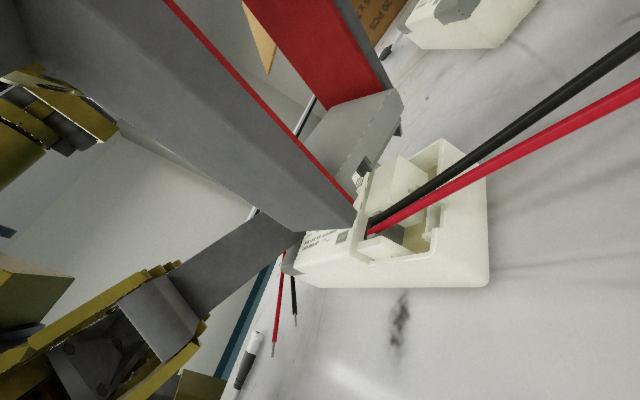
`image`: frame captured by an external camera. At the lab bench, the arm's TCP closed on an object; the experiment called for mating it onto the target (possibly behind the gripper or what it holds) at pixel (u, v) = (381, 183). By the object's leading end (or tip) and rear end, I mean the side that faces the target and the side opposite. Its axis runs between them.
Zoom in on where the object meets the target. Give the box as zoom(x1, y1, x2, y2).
zoom(270, 130, 440, 300)
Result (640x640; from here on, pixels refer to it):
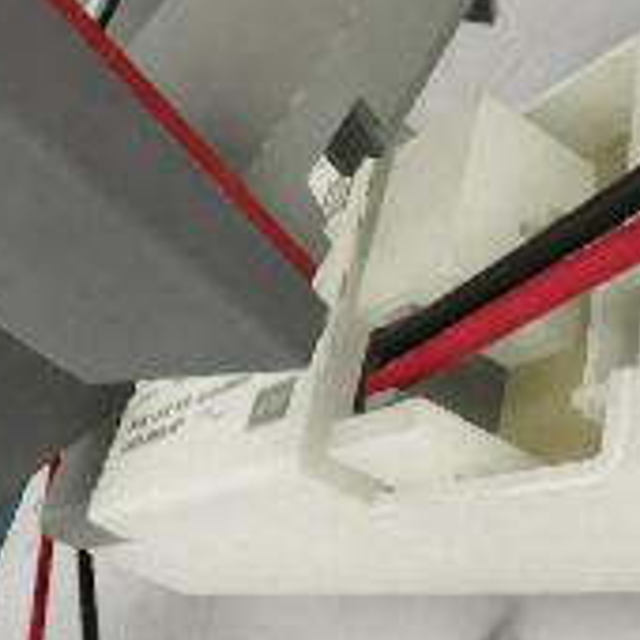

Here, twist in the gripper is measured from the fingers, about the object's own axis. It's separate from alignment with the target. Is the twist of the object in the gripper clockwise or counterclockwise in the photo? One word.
clockwise

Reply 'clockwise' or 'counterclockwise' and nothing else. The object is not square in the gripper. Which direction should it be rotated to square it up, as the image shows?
counterclockwise

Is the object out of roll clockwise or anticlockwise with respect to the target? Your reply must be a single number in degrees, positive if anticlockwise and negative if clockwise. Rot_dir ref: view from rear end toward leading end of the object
-12

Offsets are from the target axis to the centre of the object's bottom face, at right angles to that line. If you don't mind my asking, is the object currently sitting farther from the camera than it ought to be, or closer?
farther

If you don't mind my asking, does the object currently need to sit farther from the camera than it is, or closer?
closer

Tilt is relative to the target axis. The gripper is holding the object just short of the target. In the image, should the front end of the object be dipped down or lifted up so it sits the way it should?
up

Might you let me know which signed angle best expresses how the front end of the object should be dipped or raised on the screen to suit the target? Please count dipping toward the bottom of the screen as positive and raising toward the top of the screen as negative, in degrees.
-20°

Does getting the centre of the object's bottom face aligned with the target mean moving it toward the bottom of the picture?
No

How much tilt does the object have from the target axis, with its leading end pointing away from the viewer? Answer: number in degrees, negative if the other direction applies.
19

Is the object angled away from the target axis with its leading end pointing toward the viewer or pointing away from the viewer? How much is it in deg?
Away, 19 degrees
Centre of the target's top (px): (417, 200)
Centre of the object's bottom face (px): (319, 165)
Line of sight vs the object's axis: 55 degrees
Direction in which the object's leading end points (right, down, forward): [0.55, 0.61, 0.57]
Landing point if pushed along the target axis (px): (395, 211)
